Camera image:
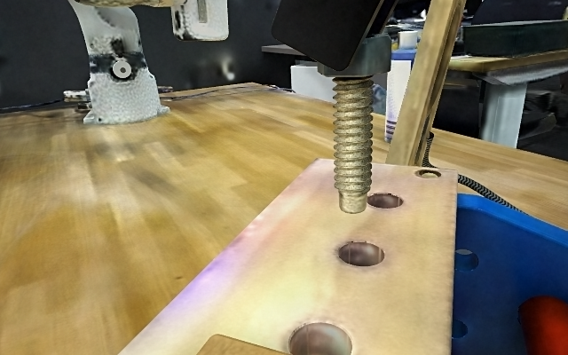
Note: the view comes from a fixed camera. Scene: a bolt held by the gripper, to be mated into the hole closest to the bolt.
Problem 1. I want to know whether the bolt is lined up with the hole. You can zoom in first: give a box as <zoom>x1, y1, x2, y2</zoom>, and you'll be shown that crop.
<zoom>260, 90, 500, 330</zoom>
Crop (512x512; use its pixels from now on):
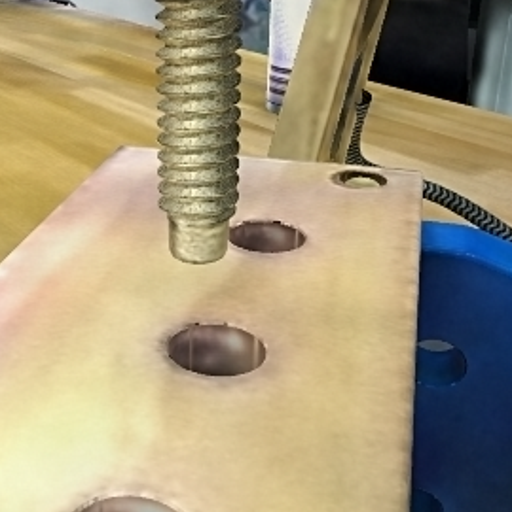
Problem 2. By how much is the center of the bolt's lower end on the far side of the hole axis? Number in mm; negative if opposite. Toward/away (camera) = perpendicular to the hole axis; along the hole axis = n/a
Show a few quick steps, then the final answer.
Leading end at (197, 253), hole at (216, 347)
Gap along the axis ≈ 12.9 mm
Pushed straight in, it lands at (197, 329)
Its miss has a component of 17.2 px away from the camera
Scale that way ≈ 3.56 px/mm
Offset = 17.2 / 3.56 = 4.8 mm
Answer: +4.8
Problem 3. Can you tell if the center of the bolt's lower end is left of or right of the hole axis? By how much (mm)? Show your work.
Leading end at (197, 253), hole at (216, 347)
Gap along the axis ≈ 12.9 mm
Pushed straight in, it lands at (197, 329)
Its miss has a component of 19.7 px left
Scale that way ≈ 6.83 px/mm
Offset = 19.7 / 6.83 = 2.9 mm
Answer: Left, 2.9 mm
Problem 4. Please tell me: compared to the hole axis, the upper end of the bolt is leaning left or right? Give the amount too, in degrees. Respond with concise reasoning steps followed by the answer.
Leading end at (197, 253)
30 mm back along its center line: (198, 51)
If it were straight, that would be at (200, 51)
The difference has a component of 2.2 px left
At about 7.61 px/mm, that's 2.2 / 7.61 = 0.3 mm
Its upper end leans asin(0.3 / 30) = 1° that way, so its leading end points right
Answer: Left, 1°
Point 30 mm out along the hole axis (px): (220, 154)
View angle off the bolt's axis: 64°
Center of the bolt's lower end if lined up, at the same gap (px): (218, 268)
